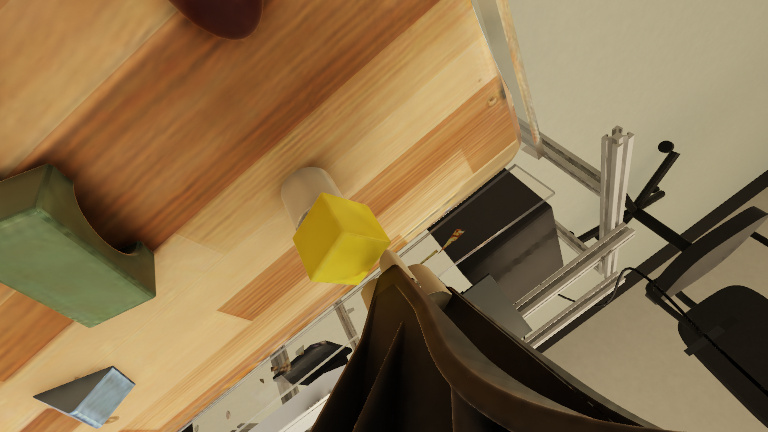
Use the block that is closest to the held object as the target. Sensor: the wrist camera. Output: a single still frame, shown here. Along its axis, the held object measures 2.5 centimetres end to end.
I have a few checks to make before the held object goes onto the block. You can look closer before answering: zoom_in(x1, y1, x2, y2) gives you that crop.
zoom_in(270, 160, 500, 390)
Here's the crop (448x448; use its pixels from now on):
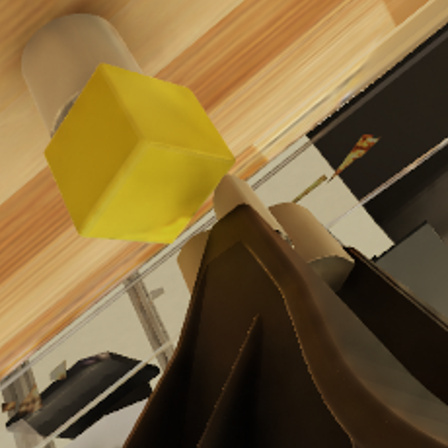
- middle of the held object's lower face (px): (243, 235)
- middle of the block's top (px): (161, 199)
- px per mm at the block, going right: 4.4
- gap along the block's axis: 13.1 mm
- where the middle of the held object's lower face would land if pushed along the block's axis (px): (218, 194)
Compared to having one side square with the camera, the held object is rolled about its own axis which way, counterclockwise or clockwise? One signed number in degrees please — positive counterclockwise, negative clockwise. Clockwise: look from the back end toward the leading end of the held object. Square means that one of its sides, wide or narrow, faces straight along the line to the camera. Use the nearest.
30.7
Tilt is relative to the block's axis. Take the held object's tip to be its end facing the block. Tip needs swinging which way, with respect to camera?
Toward the camera.
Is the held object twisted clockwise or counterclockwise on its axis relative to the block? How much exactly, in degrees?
clockwise, 1.7°
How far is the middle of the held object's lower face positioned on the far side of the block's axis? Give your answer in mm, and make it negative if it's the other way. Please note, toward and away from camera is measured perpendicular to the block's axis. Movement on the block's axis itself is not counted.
10.4
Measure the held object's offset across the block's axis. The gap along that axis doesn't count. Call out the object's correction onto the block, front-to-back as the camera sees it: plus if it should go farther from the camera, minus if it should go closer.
-10.4 mm
